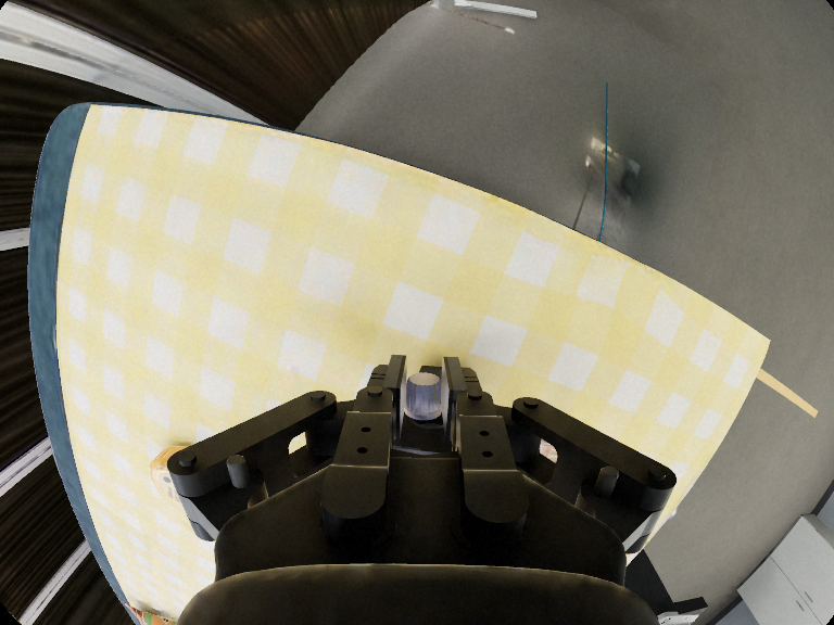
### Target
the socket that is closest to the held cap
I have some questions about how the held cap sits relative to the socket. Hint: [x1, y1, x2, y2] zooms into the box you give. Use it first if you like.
[380, 340, 490, 450]
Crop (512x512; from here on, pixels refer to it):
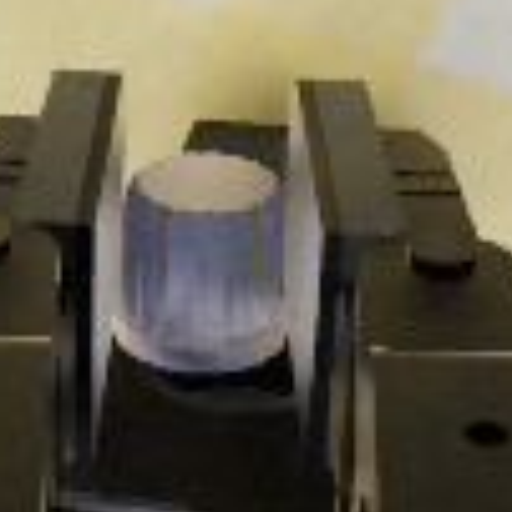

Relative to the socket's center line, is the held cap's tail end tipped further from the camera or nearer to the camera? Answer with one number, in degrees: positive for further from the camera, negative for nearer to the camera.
0

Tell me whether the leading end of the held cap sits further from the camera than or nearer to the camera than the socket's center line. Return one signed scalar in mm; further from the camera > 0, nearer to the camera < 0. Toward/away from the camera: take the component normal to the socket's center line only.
1.8

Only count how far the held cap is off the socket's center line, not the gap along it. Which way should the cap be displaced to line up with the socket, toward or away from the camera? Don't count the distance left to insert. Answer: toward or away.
toward

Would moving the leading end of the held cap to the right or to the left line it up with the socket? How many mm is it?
3.9 mm right

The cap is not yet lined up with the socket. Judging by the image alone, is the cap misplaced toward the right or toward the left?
Toward the left

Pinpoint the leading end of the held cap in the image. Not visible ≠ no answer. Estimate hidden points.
(200, 328)

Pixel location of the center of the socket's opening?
(239, 353)

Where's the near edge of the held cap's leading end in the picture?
(198, 373)

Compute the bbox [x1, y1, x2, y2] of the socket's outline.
[148, 308, 331, 401]

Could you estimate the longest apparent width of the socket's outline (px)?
183

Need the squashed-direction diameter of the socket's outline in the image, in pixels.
93

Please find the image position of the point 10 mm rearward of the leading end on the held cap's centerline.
(204, 239)

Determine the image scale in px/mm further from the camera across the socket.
5.2

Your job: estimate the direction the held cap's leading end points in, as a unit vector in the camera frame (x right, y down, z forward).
[-0.03, 0.97, 0.25]

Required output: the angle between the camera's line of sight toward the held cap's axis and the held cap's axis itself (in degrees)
60

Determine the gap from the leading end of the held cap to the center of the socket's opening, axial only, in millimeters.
1.7

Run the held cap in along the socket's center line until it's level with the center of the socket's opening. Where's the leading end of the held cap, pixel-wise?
(200, 343)

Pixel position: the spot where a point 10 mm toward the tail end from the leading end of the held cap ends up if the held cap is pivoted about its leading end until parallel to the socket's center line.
(202, 240)
